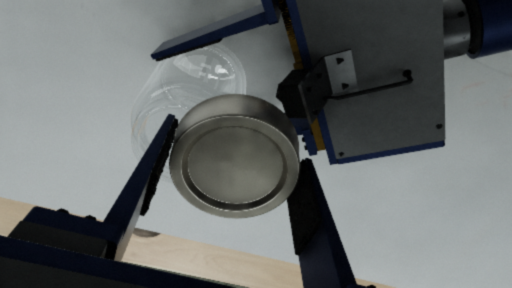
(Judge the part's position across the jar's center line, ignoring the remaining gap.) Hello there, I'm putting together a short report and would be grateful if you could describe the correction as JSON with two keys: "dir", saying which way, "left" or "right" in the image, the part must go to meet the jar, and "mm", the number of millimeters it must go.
{"dir": "left", "mm": 32.3}
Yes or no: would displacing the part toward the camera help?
No
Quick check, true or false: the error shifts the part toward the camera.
True
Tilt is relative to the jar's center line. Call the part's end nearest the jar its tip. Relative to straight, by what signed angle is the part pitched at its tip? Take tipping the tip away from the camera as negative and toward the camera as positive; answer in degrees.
-2°
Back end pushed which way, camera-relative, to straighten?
Away from the camera.
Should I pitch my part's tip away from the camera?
No.
